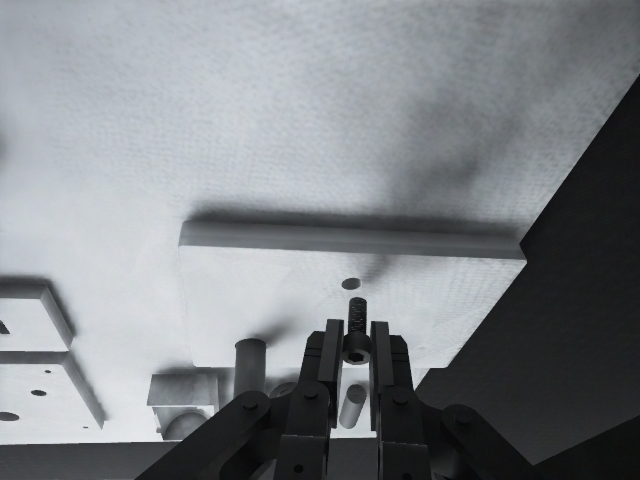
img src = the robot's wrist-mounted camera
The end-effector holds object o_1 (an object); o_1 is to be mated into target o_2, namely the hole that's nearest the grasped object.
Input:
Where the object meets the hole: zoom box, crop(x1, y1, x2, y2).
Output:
crop(280, 270, 410, 400)
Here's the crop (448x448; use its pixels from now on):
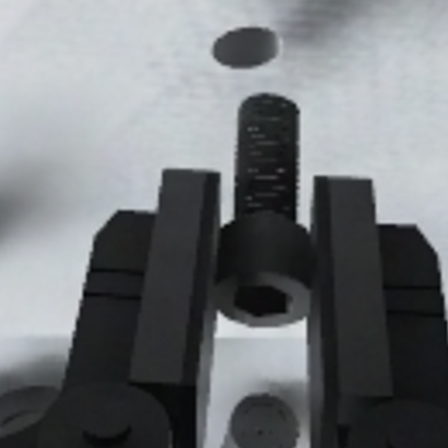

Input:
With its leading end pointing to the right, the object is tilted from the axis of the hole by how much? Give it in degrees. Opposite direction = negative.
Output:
8

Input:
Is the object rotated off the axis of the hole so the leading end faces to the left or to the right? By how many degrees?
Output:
8 degrees right

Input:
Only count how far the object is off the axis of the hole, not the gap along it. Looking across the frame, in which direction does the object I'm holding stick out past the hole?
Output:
To the right.

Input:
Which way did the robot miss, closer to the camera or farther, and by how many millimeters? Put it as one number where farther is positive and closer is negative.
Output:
+2.5 mm

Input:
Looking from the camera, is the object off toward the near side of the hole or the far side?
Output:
Far side

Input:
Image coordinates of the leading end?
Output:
(268, 110)

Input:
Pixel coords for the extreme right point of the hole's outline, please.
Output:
(281, 44)

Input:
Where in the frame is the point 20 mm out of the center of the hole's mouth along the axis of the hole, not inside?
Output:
(265, 181)

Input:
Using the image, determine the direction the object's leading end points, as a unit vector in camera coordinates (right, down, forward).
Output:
[0.08, -0.70, 0.71]

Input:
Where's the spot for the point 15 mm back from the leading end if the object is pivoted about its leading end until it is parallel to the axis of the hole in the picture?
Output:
(283, 213)

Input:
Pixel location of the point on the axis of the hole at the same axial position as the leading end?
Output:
(254, 101)

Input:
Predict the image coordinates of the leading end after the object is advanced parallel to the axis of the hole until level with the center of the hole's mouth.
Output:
(261, 57)

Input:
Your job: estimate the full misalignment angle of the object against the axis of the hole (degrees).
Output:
9
